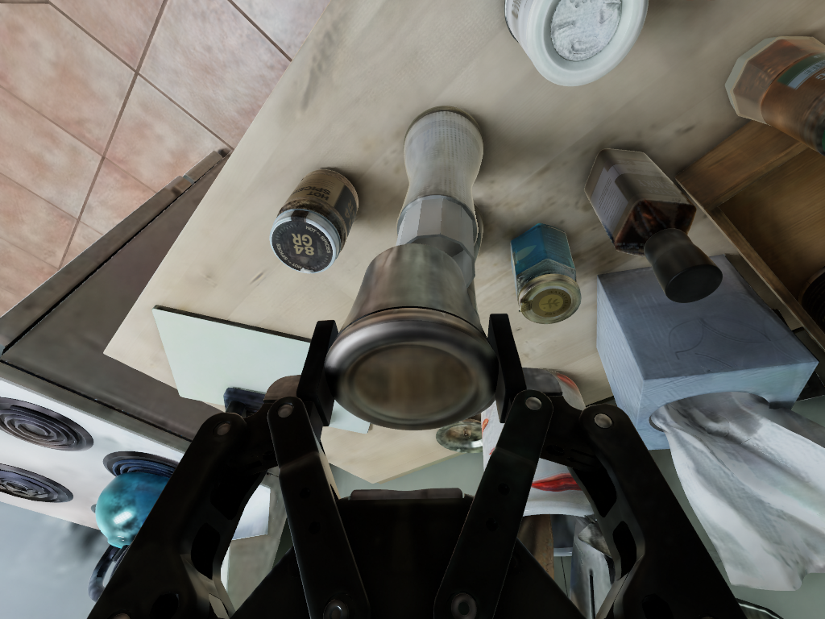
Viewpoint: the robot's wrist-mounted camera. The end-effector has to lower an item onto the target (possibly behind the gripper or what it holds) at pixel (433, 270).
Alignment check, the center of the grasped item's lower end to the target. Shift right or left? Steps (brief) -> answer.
Leading end at (413, 285), target at (433, 270)
Gap along the axis ≈ 14.1 mm
Pushed straight on, it lands at (416, 268)
Its miss has a component of 17.6 px left
Scale that way ≈ 1.95 px/mm
Offset = 17.6 / 1.95 = 9.0 mm
Answer: Right
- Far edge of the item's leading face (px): (410, 322)
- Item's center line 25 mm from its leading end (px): (413, 320)
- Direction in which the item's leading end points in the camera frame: [0.02, -0.66, 0.75]
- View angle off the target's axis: 37°
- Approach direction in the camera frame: [0.09, -0.68, 0.73]
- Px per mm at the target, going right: 2.0
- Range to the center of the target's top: 19.8 cm
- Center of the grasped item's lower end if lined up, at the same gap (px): (432, 287)
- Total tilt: 4°
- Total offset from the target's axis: 9.0 mm
